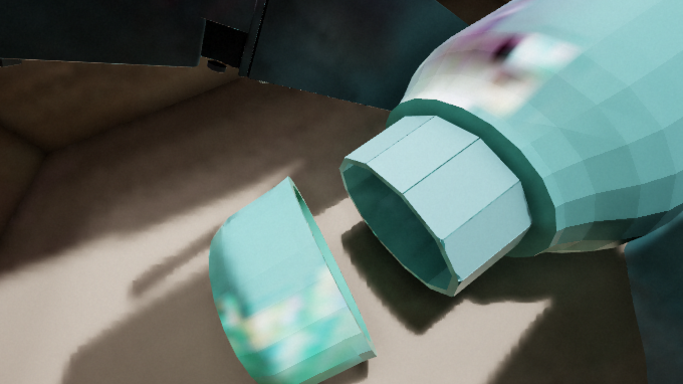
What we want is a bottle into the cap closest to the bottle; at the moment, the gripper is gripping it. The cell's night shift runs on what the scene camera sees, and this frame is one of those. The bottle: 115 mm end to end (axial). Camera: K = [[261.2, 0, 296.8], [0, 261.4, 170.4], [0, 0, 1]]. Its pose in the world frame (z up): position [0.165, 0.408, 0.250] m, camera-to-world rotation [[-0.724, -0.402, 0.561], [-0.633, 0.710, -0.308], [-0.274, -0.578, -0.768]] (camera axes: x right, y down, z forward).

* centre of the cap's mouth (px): (328, 254)
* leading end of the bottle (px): (387, 223)
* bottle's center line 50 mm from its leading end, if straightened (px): (595, 117)

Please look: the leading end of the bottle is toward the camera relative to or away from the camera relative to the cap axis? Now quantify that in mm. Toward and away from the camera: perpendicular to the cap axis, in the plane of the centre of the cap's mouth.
Can't tell exactly from this view: probably between 17 mm toward and 2 mm away. I'd look again from closer, or from another side.

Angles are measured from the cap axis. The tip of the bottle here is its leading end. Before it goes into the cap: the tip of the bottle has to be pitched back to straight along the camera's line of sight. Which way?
Away from the lens

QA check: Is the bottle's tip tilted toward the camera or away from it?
The tip is tilted 6° toward the camera.

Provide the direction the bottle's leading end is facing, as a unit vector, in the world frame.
[0.30, 0.95, 0.00]

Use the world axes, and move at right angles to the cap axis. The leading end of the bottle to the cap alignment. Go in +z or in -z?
-z

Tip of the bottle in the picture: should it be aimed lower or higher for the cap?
higher

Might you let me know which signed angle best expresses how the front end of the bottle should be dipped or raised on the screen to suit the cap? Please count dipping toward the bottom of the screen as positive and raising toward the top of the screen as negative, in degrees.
-9°

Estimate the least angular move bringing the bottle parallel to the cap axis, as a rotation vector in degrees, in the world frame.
[-2, 1, -10]

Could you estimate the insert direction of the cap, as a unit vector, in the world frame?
[0.47, 0.88, -0.03]
